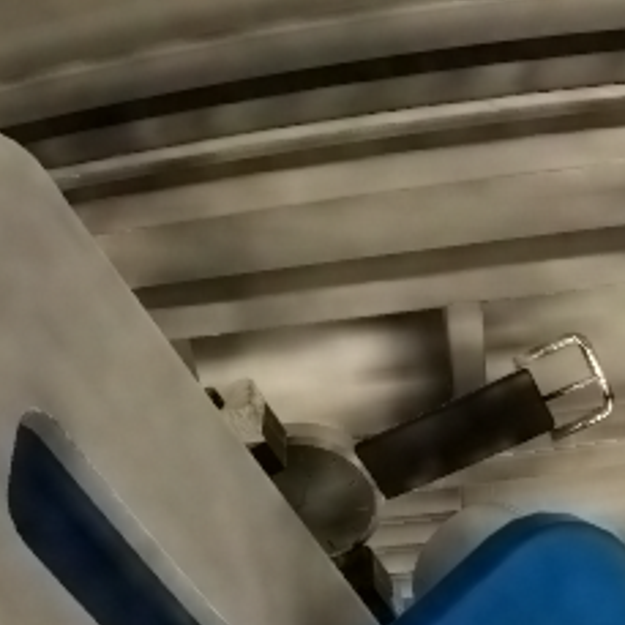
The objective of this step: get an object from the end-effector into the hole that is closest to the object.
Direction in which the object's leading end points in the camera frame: [0.19, -0.43, 0.88]
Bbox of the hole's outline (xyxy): [167, 306, 459, 484]
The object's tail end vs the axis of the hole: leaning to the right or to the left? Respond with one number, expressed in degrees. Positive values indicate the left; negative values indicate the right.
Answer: 2
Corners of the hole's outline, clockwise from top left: (167, 340), (446, 306), (459, 460), (204, 484)
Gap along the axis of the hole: 31.3 mm
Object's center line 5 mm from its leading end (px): (303, 496)
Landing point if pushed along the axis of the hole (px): (314, 410)
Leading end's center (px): (306, 483)
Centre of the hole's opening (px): (317, 403)
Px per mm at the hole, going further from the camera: 3.4
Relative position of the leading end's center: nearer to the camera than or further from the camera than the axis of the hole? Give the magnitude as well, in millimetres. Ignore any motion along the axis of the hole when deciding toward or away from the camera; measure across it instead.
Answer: 2.1 mm further
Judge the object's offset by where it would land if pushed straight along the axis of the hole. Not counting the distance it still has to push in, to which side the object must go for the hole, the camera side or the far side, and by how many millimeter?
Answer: To the camera side, 2.1 mm.
